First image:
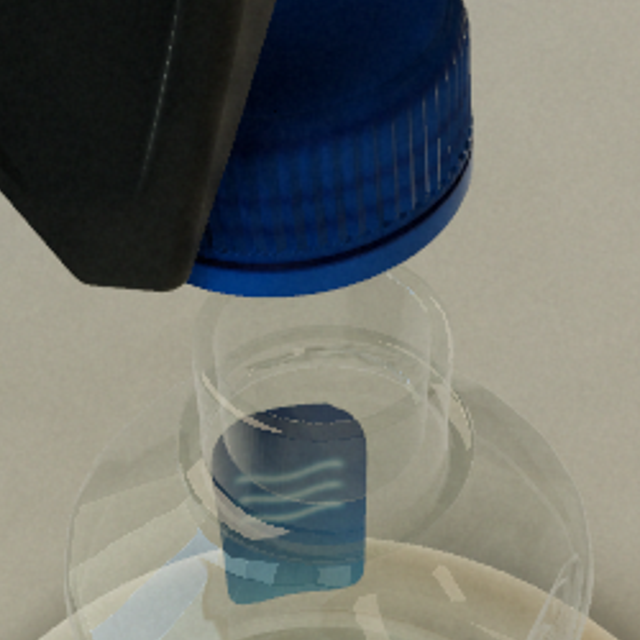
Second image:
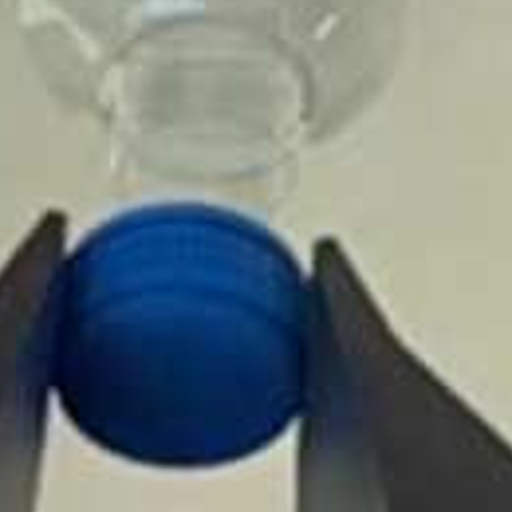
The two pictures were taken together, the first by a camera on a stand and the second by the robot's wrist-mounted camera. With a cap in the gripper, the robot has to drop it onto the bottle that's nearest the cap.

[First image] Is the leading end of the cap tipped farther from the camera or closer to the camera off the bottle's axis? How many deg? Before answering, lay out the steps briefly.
Leading end at (289, 171)
10 mm back along its center line: (277, 76)
If it were straight, that would be at (285, 79)
The difference has a component of 2.8 px farther from the camera
At about 7.6 px/mm, that's 2.8 / 7.6 = 0.4 mm
Its tail end leans asin(0.4 / 10) = 2° that way, so its leading end points closer to the camera
=> closer, 2°
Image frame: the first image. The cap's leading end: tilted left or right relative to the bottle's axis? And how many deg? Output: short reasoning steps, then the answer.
Leading end at (289, 171)
10 mm back along its center line: (277, 76)
If it were straight, that would be at (285, 79)
The difference has a component of 8.0 px left
At about 12.11 px/mm, that's 8.0 / 12.11 = 0.7 mm
Its tail end leans asin(0.7 / 10) = 4° that way, so its leading end points right
=> right, 4°
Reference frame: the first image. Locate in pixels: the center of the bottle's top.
(321, 336)
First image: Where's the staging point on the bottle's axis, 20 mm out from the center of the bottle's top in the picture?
(318, 187)
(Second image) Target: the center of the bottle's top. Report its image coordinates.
(204, 181)
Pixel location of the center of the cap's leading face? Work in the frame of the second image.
(183, 297)
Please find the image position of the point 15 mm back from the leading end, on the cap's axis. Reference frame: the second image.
(179, 384)
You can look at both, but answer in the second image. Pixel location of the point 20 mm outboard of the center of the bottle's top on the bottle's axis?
(201, 289)
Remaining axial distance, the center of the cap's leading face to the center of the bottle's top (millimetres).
23.0 mm
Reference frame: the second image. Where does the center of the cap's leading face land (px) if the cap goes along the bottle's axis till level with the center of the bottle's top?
(188, 171)
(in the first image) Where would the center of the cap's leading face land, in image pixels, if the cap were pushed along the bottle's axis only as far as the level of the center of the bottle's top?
(296, 345)
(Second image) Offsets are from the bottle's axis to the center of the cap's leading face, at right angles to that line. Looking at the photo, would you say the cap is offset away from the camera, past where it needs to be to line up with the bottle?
No
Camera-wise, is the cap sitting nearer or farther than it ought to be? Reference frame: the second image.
nearer
